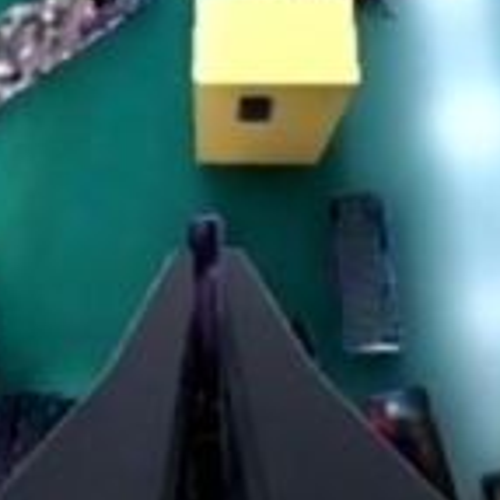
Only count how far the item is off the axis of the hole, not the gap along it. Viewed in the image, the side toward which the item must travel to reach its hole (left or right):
Right
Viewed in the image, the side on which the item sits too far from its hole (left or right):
Left
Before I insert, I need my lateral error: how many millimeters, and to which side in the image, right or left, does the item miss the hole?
7.9 mm, left
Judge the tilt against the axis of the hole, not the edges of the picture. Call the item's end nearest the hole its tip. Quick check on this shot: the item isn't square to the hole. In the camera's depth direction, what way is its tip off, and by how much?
Toward the camera, 6°
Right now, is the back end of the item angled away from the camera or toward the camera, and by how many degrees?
Away from the camera, 6 degrees
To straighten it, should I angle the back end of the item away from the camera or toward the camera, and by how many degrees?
Toward the camera, 6 degrees
